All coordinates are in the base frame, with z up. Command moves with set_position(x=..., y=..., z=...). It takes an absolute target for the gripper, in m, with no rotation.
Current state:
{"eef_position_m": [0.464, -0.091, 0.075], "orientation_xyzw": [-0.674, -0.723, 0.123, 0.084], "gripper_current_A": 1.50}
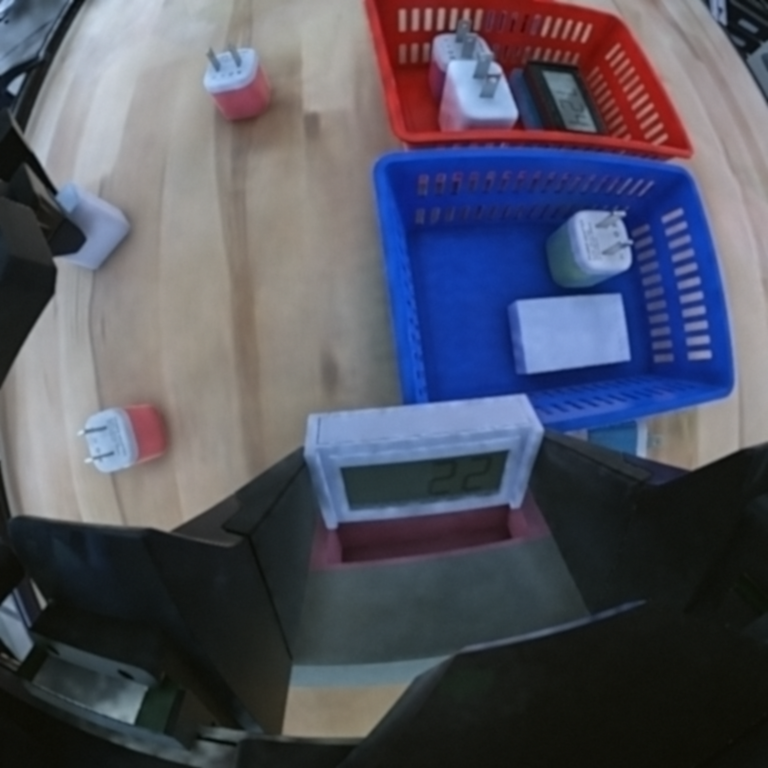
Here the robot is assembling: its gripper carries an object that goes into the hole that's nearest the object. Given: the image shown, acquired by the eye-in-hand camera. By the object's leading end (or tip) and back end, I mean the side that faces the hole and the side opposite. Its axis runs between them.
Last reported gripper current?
1.50 A
